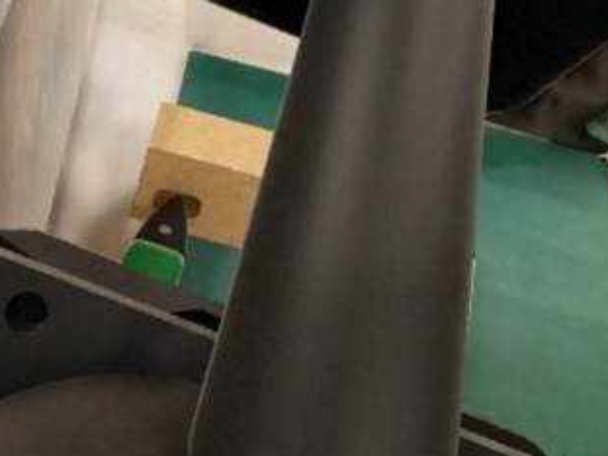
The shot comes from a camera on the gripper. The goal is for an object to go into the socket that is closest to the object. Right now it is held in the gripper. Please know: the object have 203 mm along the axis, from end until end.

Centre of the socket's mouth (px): (176, 204)
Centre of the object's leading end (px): (179, 196)
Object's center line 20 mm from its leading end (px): (168, 225)
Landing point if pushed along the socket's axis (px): (179, 194)
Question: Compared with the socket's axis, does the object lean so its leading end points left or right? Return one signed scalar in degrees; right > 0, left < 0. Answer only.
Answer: 7
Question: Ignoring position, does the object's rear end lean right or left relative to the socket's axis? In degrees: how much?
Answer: 7° left
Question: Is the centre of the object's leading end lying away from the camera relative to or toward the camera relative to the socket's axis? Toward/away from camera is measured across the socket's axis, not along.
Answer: Toward
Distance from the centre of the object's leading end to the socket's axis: 5.6 mm
